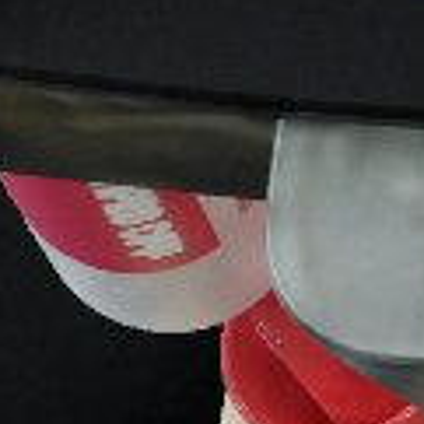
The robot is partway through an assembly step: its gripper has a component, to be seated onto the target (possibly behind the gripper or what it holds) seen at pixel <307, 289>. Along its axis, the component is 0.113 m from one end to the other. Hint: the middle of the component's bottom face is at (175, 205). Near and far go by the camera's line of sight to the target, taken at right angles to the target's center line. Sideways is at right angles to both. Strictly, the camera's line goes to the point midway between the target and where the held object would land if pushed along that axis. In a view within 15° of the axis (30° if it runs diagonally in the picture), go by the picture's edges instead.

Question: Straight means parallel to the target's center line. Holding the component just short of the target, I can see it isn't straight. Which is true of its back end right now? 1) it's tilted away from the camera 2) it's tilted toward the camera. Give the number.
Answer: 2

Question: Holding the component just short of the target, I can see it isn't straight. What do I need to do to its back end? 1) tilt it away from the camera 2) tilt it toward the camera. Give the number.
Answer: 1

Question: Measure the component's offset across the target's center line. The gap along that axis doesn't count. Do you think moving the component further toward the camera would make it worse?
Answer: No

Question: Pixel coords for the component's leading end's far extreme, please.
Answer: (85, 114)

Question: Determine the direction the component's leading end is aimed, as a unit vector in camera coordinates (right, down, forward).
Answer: [0.20, 0.26, 0.95]

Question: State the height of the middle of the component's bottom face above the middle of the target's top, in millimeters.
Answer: 6.2

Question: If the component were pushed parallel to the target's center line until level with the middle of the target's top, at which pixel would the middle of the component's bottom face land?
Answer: (218, 245)

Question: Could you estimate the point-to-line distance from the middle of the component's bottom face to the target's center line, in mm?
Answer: 8.6
